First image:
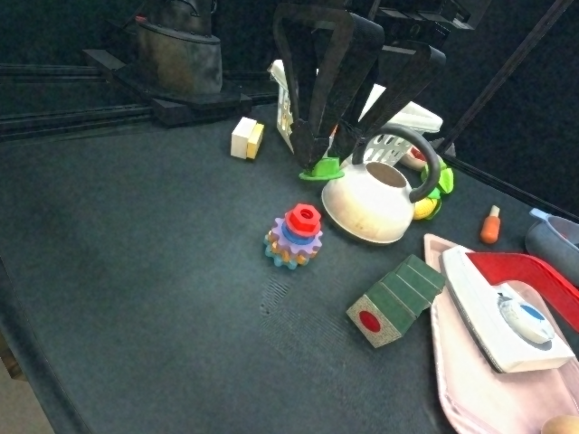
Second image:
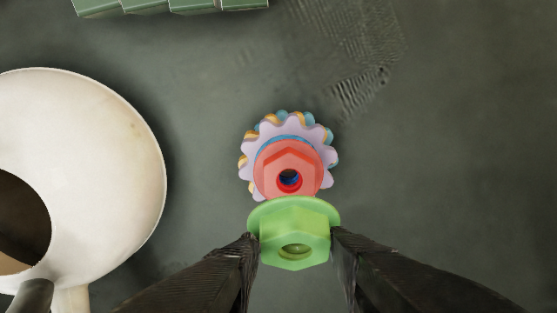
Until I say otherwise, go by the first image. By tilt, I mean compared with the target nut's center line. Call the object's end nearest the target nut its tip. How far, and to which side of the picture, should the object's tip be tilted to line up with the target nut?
24° to the left
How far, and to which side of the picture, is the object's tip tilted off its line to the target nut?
24° to the right
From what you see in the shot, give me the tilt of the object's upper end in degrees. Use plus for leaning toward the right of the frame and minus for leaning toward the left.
-24°
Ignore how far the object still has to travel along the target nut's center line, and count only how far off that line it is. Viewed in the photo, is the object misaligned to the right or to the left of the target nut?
Left
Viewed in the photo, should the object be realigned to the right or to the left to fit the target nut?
Right
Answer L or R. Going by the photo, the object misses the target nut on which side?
L
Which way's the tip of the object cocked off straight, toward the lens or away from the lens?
Toward
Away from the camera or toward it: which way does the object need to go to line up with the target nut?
toward
